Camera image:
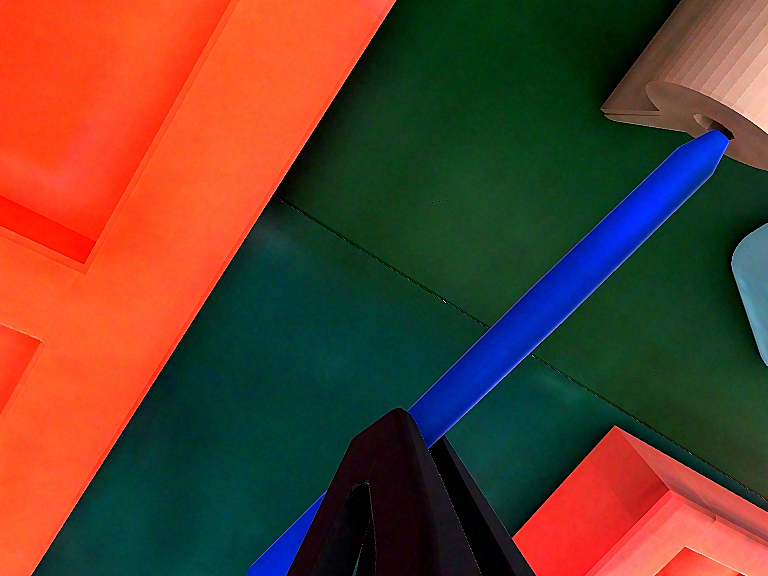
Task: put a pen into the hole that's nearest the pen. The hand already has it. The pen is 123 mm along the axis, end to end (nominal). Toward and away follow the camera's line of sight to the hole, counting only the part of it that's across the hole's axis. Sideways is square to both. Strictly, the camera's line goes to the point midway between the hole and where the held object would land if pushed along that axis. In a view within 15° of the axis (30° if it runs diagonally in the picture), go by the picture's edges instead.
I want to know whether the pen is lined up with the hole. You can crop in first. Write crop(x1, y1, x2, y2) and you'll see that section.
crop(498, 50, 768, 320)
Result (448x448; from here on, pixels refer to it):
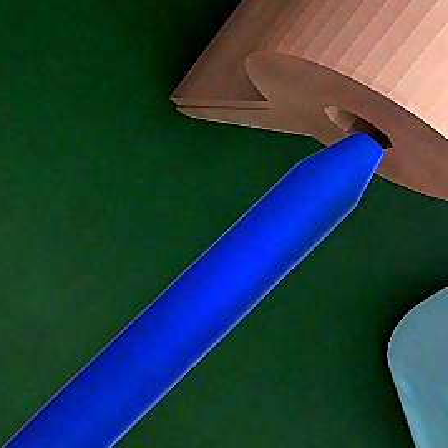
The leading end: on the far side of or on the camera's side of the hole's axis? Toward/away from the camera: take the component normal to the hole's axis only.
Camera's side
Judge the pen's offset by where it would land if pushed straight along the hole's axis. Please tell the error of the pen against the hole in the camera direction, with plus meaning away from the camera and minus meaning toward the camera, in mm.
-9.2 mm
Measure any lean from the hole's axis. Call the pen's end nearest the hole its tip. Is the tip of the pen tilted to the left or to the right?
The tip is tilted to the right.
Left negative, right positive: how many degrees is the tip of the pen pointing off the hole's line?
7°
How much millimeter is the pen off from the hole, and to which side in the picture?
1.7 mm to the right
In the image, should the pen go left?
Yes
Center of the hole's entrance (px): (357, 127)
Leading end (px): (369, 142)
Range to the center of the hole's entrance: 11.4 cm
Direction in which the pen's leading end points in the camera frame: [0.64, -0.71, -0.28]
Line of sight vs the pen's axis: 76°
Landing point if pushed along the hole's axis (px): (391, 115)
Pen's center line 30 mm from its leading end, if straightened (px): (159, 398)
